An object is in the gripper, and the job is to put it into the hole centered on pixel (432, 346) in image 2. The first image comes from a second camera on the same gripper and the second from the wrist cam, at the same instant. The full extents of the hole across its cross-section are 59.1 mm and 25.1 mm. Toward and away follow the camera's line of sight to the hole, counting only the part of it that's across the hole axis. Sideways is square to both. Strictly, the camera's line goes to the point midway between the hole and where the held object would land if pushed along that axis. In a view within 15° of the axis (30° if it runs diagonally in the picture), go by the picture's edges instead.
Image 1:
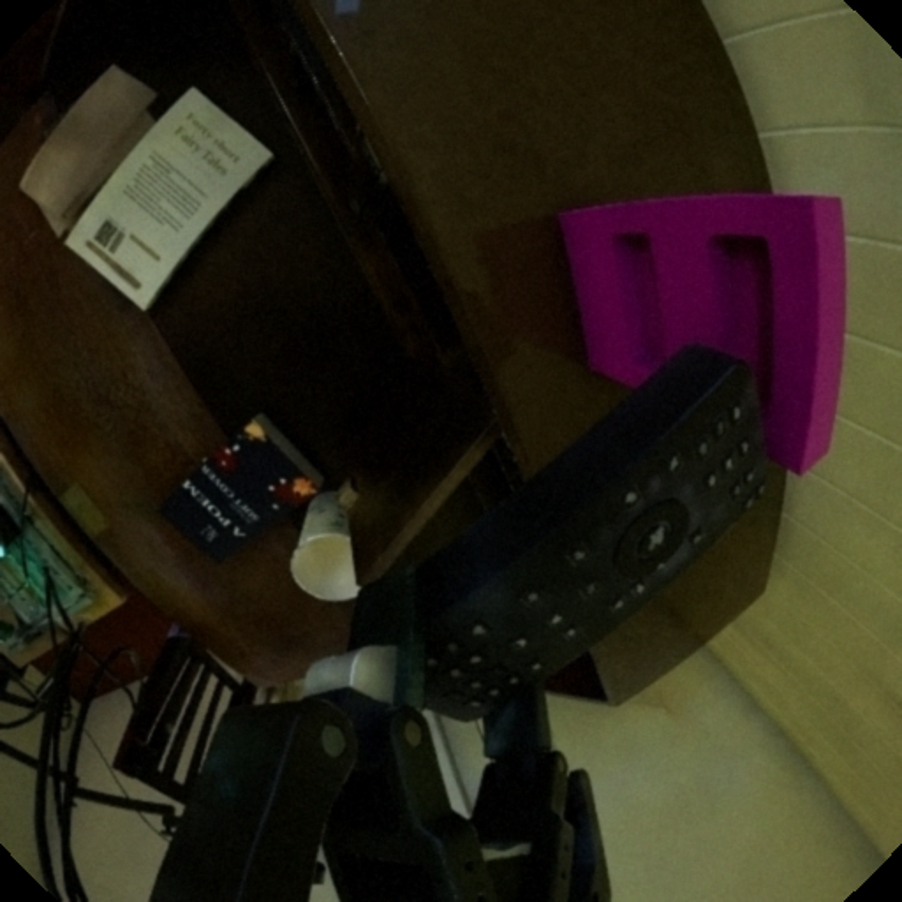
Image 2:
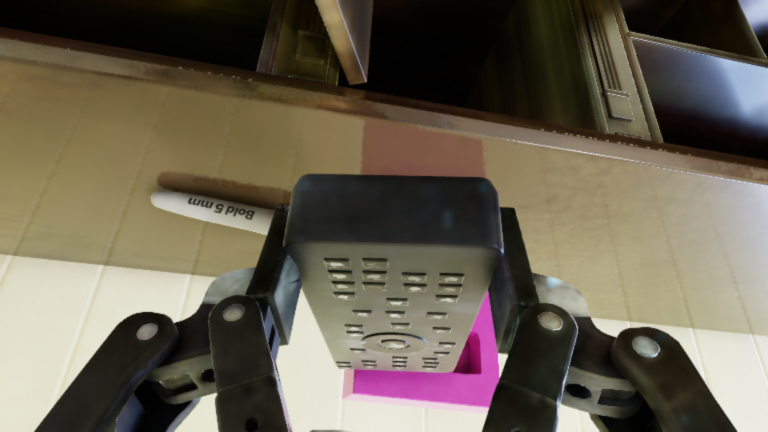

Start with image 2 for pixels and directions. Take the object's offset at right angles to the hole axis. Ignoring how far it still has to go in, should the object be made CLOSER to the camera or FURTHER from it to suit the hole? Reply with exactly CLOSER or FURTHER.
FURTHER

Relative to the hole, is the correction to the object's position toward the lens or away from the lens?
Away from the lens

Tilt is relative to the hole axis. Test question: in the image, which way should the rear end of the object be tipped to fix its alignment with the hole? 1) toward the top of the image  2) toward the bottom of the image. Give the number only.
2

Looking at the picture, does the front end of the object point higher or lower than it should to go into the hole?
lower

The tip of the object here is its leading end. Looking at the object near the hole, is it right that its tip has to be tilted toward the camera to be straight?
Yes

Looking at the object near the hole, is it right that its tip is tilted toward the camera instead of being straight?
No

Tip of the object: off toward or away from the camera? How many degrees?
Away, 16°
